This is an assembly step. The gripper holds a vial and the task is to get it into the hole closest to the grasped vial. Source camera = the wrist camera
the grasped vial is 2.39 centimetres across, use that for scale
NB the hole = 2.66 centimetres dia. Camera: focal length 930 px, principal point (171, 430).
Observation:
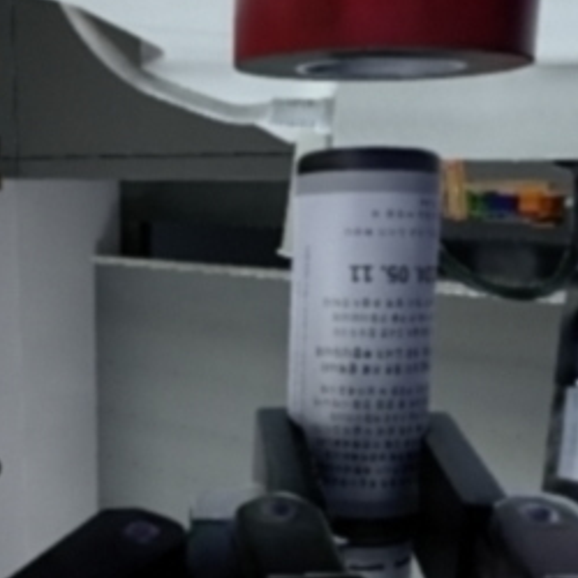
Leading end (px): (368, 153)
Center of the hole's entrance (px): (379, 68)
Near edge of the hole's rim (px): (380, 60)
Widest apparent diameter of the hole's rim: 155 px
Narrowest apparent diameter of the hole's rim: 16 px
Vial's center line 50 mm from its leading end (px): (355, 450)
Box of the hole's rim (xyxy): [303, 60, 458, 76]
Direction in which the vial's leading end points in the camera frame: [0.01, -0.98, -0.18]
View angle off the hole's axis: 84 degrees
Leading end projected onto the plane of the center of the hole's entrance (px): (374, 58)
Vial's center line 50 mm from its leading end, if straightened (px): (351, 443)
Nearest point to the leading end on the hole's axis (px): (374, 155)
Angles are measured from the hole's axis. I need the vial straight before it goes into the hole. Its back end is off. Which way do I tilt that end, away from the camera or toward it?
Away from the camera.
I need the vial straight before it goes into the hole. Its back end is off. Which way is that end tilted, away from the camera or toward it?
Toward the camera.
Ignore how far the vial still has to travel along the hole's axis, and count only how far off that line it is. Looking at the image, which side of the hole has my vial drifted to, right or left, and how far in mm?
Left, 1.0 mm
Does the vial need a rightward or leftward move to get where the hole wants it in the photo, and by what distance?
Rightward, 1.0 mm
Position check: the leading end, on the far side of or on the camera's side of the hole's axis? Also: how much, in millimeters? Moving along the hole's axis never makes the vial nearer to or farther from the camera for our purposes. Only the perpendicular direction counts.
Can't tell exactly from this view: somewhere between 27.0 mm to the camera's side and 11.0 mm to the camera's side. I'd look again from closer, or from another side.
